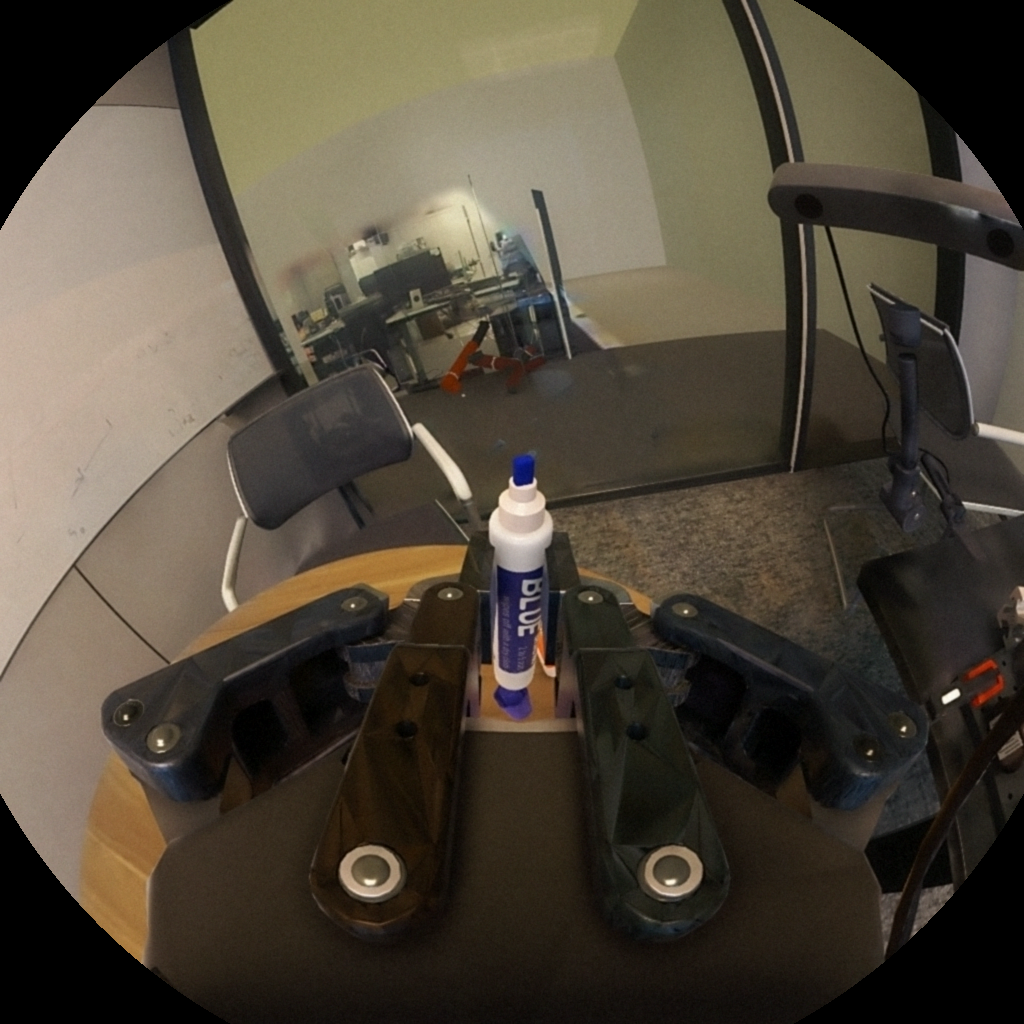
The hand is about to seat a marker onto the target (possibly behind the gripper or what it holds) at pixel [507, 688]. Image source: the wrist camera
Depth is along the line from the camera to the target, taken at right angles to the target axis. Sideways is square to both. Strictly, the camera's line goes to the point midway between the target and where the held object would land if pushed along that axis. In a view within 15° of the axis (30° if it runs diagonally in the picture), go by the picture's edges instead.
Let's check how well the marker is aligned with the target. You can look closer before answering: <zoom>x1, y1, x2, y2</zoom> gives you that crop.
<zoom>440, 620, 610, 790</zoom>
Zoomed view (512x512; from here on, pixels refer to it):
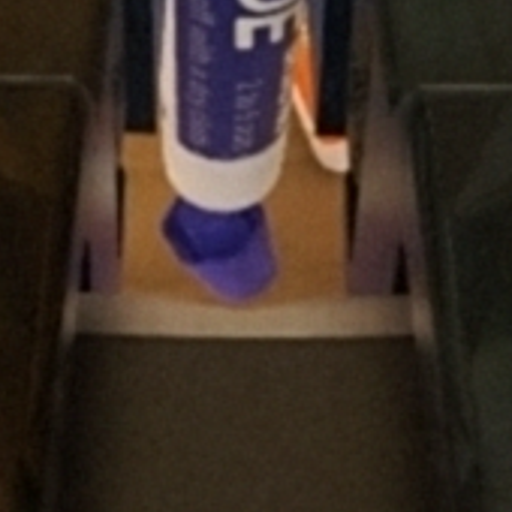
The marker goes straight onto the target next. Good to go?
No. Tilt the marker's tail end 13° left and 10° to the far side, pivoting on its lower end. Shift the marker 6.5 mm left and 18.6 mm to the far side. Then push it straight on.
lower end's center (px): (222, 160)
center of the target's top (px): (203, 207)
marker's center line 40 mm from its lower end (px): (230, 16)
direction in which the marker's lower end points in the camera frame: [-0.02, 0.75, 0.66]
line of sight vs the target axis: 30°
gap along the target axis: 40.9 mm
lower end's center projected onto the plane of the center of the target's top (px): (281, 266)
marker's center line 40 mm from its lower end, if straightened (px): (141, 8)
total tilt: 16°
